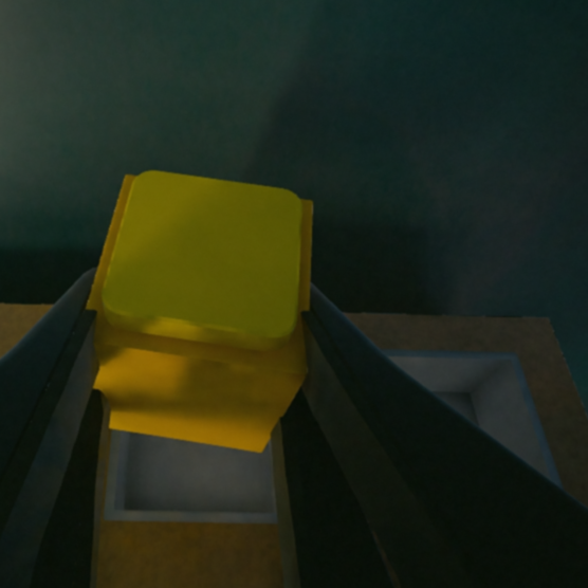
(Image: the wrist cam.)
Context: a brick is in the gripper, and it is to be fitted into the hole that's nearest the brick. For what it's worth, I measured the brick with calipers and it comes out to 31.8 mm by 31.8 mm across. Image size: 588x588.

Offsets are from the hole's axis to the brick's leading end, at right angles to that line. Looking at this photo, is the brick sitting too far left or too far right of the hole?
It's sitting too far left.
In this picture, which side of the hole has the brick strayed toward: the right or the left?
It has strayed toward the left.
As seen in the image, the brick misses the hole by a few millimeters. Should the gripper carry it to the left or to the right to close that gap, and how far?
To the right, 3.2 mm
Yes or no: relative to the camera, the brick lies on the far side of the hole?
Yes
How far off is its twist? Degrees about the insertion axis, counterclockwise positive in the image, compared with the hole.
-8
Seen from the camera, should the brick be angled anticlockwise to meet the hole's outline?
Yes
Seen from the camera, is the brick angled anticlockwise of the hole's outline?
No
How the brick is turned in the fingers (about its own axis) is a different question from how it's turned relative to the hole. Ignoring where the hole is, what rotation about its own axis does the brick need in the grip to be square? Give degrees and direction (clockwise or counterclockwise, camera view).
8° counterclockwise
